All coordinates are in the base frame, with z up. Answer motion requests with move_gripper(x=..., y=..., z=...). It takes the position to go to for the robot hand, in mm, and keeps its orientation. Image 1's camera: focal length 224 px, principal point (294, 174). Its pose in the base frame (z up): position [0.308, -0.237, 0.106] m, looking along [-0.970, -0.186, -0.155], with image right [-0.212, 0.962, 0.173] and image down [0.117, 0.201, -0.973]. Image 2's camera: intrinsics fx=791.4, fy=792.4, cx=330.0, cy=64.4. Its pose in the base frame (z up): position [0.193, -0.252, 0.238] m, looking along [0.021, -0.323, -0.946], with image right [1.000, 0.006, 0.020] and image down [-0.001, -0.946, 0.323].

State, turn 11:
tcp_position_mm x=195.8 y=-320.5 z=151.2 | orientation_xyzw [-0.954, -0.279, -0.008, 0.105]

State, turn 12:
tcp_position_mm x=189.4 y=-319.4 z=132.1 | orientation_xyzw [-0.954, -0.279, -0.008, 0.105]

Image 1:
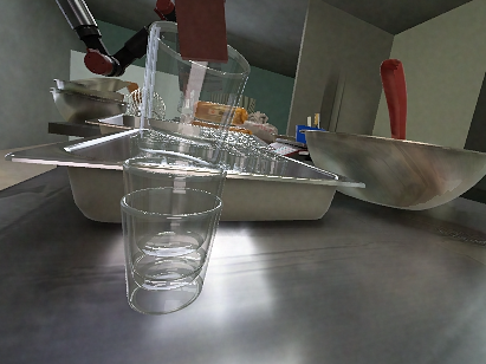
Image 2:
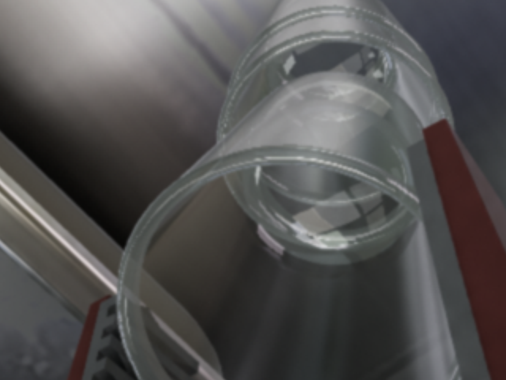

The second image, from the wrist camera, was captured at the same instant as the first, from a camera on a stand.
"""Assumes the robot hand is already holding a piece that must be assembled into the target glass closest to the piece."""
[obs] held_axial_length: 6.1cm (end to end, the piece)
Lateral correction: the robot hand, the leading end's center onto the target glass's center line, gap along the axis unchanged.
move_gripper(x=189.5, y=-318.7, z=132.1)
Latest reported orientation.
[-0.954, -0.279, -0.008, 0.105]
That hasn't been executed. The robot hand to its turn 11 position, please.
move_gripper(x=195.8, y=-320.5, z=151.2)
